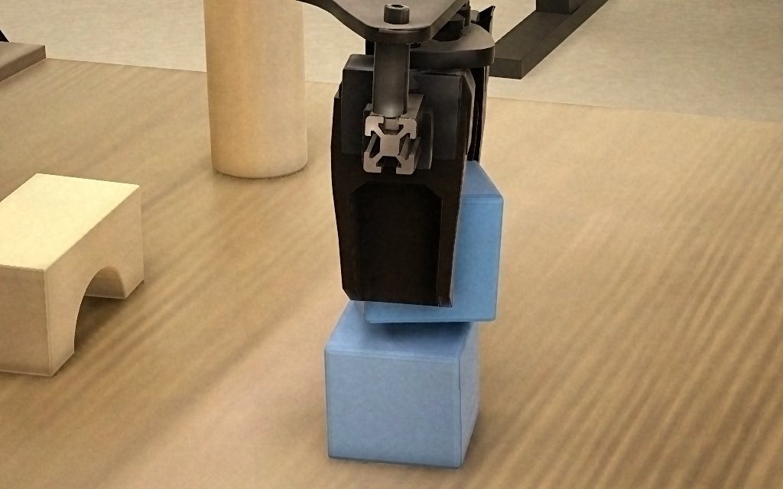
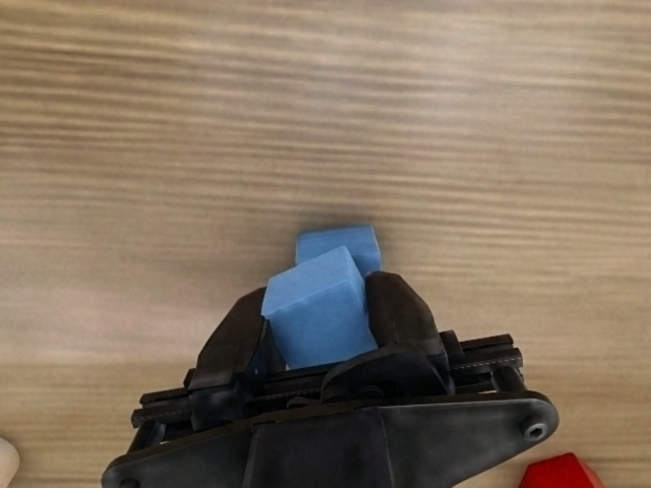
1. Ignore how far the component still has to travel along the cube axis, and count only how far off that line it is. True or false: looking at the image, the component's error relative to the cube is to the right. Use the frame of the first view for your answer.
True
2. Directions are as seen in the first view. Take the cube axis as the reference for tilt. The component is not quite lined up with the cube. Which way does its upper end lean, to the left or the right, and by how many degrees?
To the right, 3.6°
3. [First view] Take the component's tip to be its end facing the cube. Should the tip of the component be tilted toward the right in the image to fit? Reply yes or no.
yes
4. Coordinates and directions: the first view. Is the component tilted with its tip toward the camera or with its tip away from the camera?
It's tilted 3.0° with its tip toward the camera.
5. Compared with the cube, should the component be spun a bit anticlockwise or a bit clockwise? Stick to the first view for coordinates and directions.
clockwise
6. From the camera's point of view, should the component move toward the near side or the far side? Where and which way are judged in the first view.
Toward the near side.
